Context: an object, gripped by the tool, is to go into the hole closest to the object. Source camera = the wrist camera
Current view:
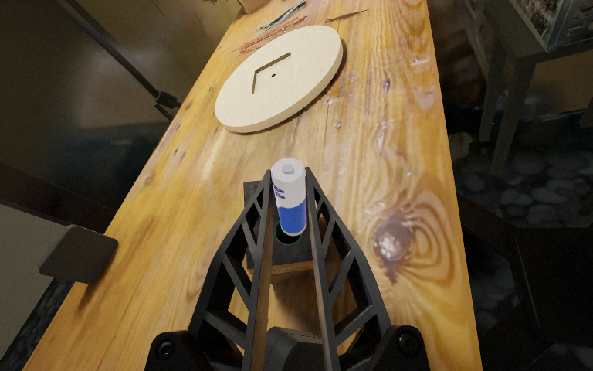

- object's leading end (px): (293, 225)
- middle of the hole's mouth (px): (288, 231)
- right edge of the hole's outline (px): (301, 232)
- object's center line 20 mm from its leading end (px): (291, 206)
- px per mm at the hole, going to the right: 1.6
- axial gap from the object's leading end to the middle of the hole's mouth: 12 mm
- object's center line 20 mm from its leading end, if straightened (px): (295, 212)
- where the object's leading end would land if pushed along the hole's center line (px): (292, 231)
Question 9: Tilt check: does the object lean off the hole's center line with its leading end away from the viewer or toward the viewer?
toward
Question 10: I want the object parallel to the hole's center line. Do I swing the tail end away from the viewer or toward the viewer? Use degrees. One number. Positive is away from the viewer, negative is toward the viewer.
-9
